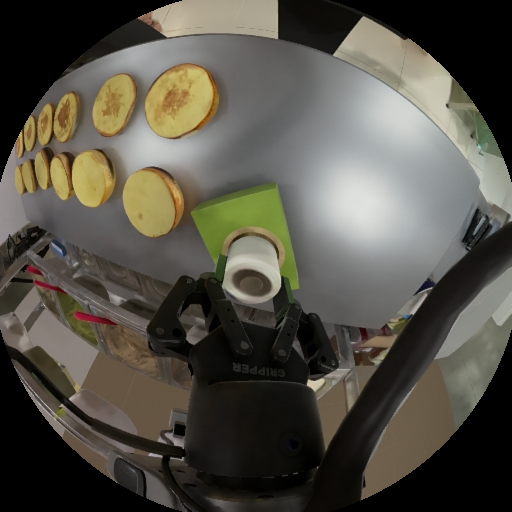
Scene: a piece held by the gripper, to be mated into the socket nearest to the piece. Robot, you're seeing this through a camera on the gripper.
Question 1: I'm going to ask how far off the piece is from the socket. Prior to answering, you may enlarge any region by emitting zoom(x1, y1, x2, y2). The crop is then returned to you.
zoom(200, 200, 310, 310)
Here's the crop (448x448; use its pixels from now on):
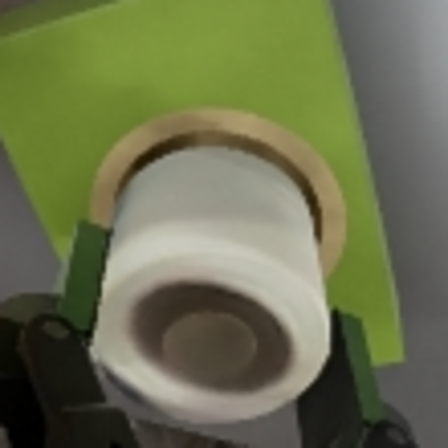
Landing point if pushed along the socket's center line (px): (214, 221)
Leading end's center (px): (211, 234)

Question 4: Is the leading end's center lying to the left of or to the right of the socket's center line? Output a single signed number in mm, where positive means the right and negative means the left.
-0.9
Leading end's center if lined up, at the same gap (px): (214, 237)
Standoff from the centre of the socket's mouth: 6.2 mm
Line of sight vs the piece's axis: 35°

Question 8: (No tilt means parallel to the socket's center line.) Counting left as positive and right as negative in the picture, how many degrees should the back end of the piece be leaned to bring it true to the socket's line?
6°

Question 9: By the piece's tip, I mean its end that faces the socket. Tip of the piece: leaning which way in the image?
Left
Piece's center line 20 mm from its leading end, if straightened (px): (202, 277)
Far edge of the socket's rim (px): (200, 303)
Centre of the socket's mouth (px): (216, 225)
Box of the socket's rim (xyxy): [113, 131, 322, 305]
